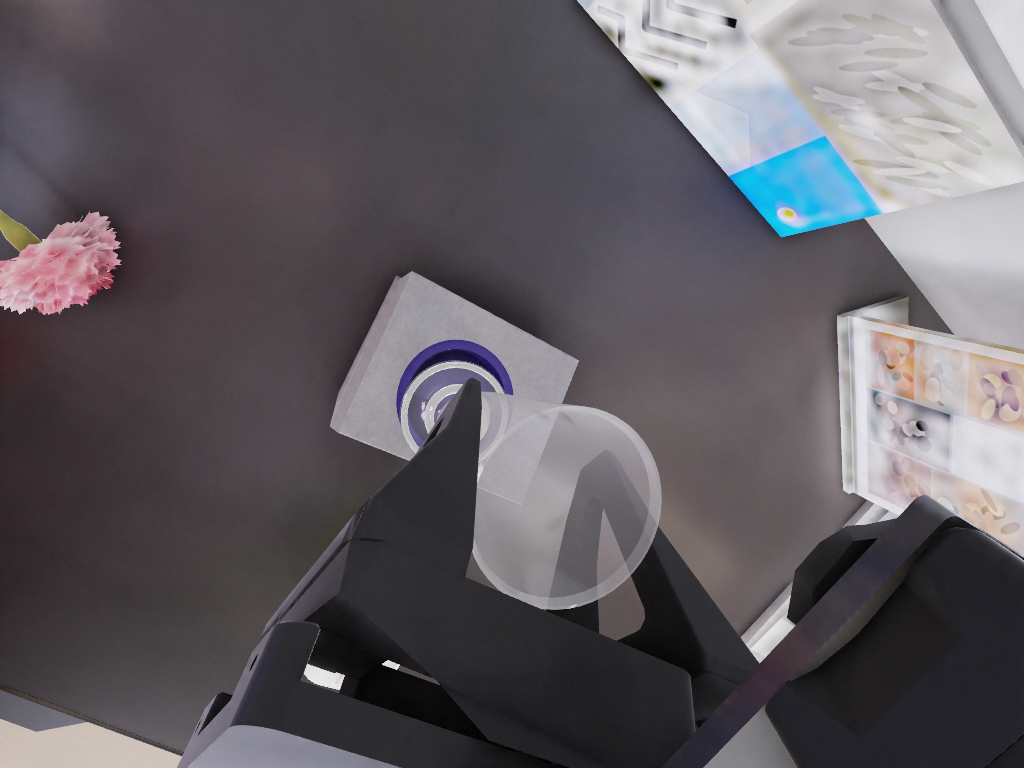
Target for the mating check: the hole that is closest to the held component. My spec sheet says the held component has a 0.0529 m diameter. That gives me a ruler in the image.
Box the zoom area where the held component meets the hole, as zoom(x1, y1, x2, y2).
zoom(210, 110, 820, 720)
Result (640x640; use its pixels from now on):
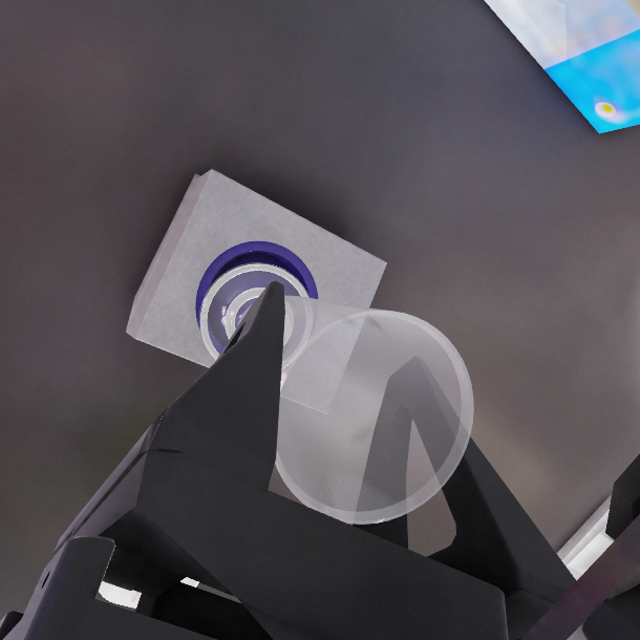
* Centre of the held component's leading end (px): (257, 320)
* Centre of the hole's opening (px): (259, 305)
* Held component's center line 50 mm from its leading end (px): (280, 339)
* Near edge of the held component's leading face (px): (200, 309)
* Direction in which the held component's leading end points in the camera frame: [-0.28, -0.09, 0.96]
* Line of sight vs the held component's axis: 13 deg
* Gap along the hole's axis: 18 mm
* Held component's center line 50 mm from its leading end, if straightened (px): (298, 328)
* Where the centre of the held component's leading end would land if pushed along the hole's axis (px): (245, 317)
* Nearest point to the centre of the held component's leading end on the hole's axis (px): (271, 307)

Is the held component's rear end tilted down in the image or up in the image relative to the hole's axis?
Down

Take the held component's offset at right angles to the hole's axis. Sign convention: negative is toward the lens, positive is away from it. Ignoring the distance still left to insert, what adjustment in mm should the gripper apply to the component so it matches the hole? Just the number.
6

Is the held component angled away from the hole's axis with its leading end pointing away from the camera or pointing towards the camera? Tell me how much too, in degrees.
Away, 7 deg
